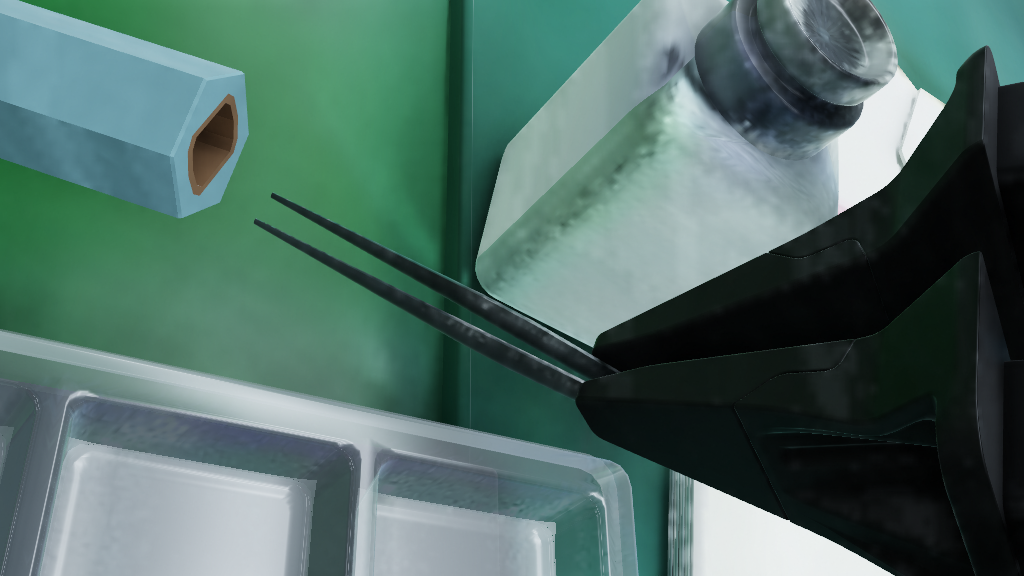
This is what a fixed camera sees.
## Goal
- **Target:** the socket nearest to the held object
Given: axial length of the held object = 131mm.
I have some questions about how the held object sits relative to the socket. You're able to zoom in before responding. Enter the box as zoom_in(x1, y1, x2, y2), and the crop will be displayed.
zoom_in(140, 50, 480, 390)
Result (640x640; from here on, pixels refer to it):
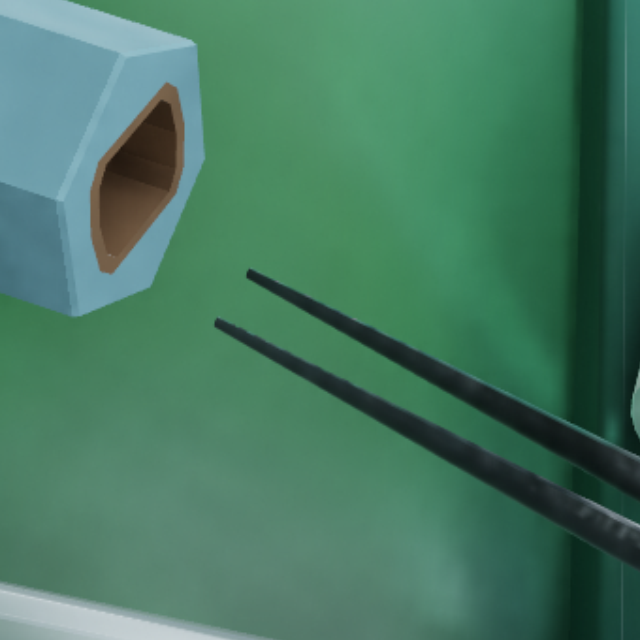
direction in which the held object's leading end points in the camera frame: [-0.88, -0.47, -0.08]
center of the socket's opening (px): [139, 178]
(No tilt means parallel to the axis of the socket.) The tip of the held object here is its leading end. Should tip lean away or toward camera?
away
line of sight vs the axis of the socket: 66°
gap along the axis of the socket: 10.7 mm
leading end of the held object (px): [232, 296]
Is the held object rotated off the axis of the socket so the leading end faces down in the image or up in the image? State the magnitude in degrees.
up, 10°
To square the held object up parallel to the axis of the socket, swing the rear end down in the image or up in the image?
up
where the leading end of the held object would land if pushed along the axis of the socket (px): [125, 261]
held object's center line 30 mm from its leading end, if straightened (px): [539, 399]
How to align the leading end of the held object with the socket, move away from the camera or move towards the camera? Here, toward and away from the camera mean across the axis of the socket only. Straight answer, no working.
towards
